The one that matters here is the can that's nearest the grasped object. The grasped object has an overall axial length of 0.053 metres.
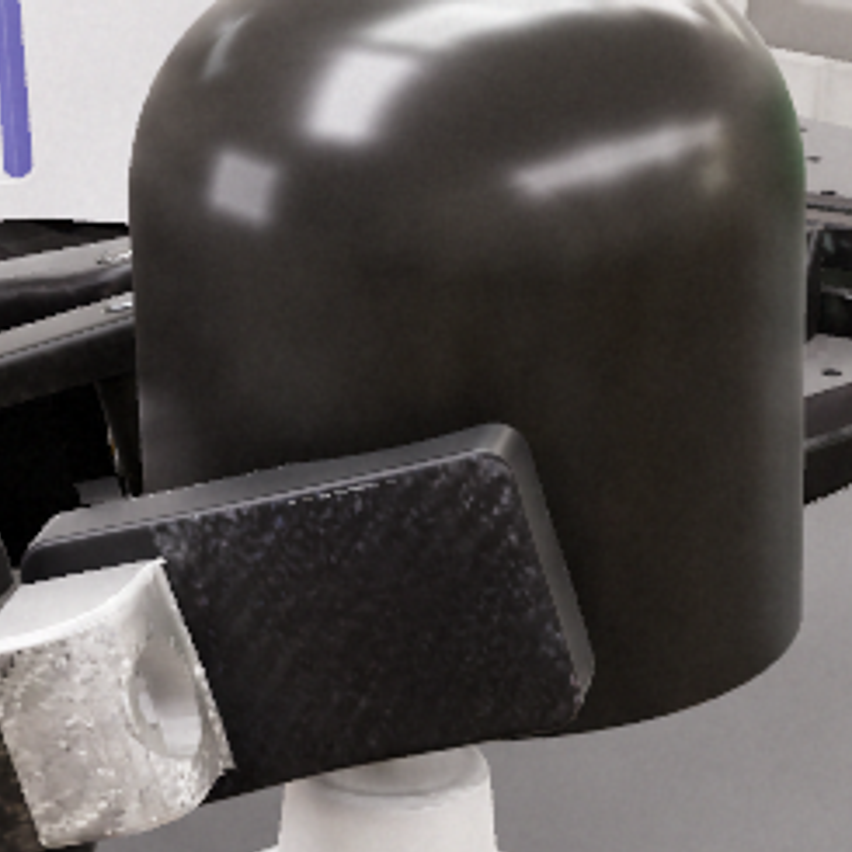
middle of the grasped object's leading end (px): (475, 614)
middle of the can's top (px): (389, 758)
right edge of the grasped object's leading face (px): (801, 606)
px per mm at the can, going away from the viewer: 5.0
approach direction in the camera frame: [-0.01, 0.89, 0.45]
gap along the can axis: 11.9 mm
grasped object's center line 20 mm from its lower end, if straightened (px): (482, 378)
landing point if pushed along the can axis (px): (471, 748)
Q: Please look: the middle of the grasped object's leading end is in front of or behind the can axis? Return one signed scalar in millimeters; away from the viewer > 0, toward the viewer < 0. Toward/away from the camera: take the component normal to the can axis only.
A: 2.4
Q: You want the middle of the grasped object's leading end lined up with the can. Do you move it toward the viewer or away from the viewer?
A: toward
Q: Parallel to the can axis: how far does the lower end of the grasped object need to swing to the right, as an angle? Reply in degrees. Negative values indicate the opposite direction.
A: -3
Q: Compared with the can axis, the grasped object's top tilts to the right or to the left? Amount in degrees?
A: 3° left
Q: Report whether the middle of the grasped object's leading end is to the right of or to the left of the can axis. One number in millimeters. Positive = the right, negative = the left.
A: 6.7
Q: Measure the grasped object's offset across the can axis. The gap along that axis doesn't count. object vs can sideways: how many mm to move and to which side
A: 6.7 mm, left
